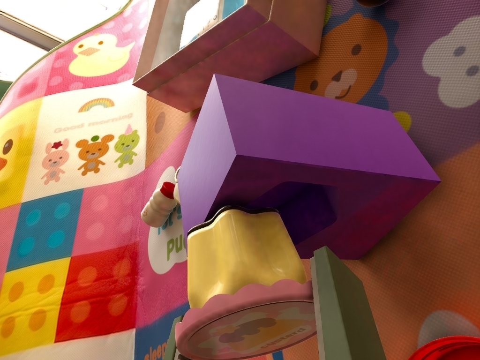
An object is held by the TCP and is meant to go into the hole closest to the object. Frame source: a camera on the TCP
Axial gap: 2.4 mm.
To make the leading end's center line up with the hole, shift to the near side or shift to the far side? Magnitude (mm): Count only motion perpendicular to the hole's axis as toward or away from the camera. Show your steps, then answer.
Leading end at (235, 231), hole at (287, 218)
Gap along the axis ≈ 2.4 mm
Pushed straight in, it lands at (234, 226)
Its miss has a component of 6.7 px to the near side
Scale that way ≈ 1.28 px/mm
Offset = 6.7 / 1.28 = 5.2 mm
Final answer: 5.2 mm to the far side
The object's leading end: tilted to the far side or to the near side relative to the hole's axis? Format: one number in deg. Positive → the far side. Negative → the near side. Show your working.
If it were straight, the object would be seen about 57° from end-on
It's seen about 58° from end-on
Its rear end leans 58 - 57 = 1° to the far side, so its leading end points to the near side
Final answer: -1
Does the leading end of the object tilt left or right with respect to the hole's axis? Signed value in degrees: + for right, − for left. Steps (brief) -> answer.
Leading end at (235, 231)
30 mm back along its center line: (251, 299)
If it were straight, that would be at (251, 299)
The difference has a component of 0.2 px left
At about 2.71 px/mm, that's 0.2 / 2.71 = 0.1 mm
Its rear end leans asin(0.1 / 30) = 0° that way
Final answer: 0
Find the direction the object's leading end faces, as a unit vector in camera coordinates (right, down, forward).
[-0.20, -0.75, 0.63]
